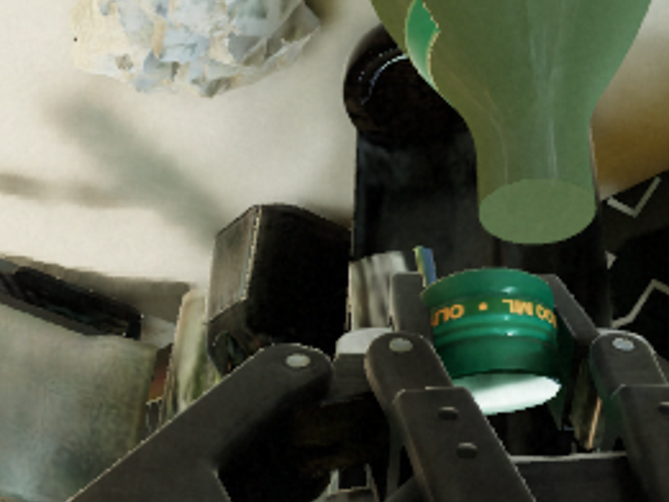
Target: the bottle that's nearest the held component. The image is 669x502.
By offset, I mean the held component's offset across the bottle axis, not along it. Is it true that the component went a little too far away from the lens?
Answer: Yes
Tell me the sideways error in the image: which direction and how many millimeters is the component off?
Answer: Left, 12.3 mm
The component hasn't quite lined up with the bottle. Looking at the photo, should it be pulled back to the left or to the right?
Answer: It should be pulled back to the right.
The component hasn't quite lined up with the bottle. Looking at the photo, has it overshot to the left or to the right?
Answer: It has overshot to the left.
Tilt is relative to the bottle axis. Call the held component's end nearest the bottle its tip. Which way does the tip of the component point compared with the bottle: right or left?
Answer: Left
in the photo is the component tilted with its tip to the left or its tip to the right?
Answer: left
